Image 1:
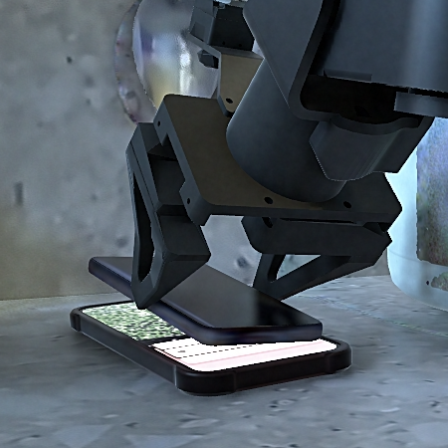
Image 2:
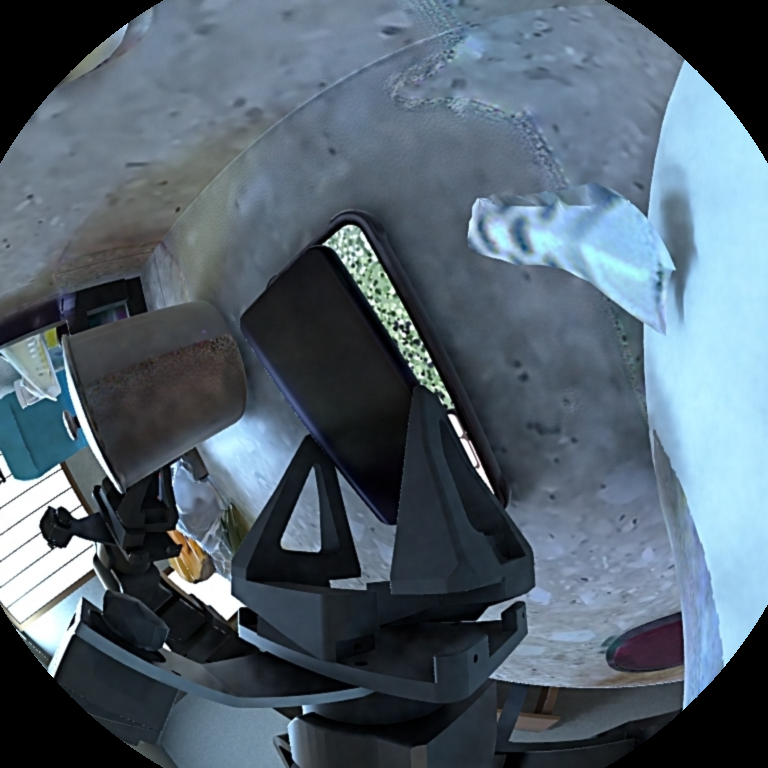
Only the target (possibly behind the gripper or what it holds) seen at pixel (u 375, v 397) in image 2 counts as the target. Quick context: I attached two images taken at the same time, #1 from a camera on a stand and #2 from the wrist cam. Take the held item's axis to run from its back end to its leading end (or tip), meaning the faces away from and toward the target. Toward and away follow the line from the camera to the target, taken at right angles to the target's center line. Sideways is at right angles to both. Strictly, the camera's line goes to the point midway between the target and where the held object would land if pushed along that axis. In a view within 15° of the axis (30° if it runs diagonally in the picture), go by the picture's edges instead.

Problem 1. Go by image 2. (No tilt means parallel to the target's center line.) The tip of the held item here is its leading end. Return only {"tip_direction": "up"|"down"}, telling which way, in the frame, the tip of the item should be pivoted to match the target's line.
{"tip_direction": "down"}
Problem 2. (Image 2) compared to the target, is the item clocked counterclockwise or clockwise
counterclockwise
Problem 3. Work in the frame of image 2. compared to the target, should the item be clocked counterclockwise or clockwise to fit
clockwise
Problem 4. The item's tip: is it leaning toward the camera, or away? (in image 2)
away
